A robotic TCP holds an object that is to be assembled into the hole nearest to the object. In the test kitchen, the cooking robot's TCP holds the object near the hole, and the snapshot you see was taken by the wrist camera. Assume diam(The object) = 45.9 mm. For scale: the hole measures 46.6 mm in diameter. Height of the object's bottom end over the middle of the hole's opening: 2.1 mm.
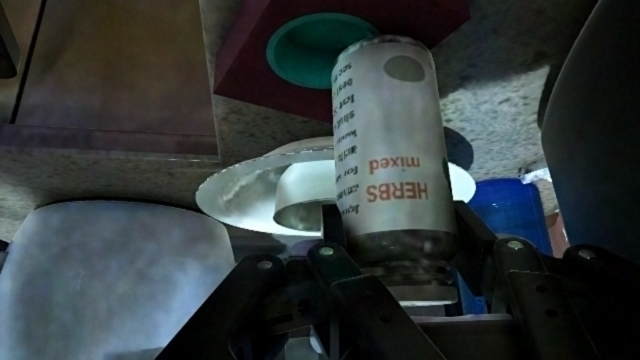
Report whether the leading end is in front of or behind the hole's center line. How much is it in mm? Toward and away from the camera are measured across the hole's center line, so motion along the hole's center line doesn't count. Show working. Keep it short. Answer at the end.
Leading end at (381, 64), hole at (325, 55)
Gap along the axis ≈ 2.1 mm
Pushed straight in, it lands at (380, 60)
Its miss has a component of 9.7 px away from the viewer
Scale that way ≈ 1.37 px/mm
Offset = 9.7 / 1.37 = 7.1 mm
=> behind, 7.1 mm

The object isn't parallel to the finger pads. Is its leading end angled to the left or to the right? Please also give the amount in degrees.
0°

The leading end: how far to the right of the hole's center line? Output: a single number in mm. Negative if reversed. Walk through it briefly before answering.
Leading end at (381, 64), hole at (325, 55)
Gap along the axis ≈ 2.1 mm
Pushed straight in, it lands at (380, 60)
Its miss has a component of 54.7 px to the right
Scale that way ≈ 2.22 px/mm
Offset = 54.7 / 2.22 = 24.6 mm
=> +24.6

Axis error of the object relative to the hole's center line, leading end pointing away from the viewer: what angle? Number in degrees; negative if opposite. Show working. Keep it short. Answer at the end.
If it were straight, the object would be seen about 55° from end-on
It's seen about 55° from end-on
Its back end leans 55 - 55 = 0°
=> 0
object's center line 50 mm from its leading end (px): (390, 165)
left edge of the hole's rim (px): (274, 60)
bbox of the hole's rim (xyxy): [273, 18, 378, 84]
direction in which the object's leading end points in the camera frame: [-0.02, -0.94, 0.34]
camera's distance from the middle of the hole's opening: 19.4 cm
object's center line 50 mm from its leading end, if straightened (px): (390, 165)
